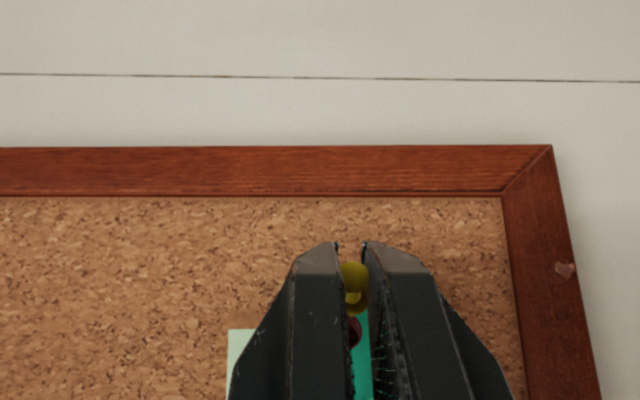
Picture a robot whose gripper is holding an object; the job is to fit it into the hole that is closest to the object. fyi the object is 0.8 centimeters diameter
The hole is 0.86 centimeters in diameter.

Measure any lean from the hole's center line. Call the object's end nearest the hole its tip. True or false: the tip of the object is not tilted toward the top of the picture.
True
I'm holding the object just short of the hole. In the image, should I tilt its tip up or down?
Up
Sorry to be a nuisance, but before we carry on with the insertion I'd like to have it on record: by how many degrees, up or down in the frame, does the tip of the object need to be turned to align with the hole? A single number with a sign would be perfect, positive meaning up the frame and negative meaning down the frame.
+10°
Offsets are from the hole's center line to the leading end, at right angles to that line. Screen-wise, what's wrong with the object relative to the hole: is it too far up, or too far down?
It's too far up on the screen.
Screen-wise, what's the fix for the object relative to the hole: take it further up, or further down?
Take it further down on the screen.
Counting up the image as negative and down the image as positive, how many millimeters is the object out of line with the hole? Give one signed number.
-2 mm
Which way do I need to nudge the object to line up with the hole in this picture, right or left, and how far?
Left, 2 mm
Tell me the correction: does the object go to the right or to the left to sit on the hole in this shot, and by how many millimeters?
To the left, 2 millimeters
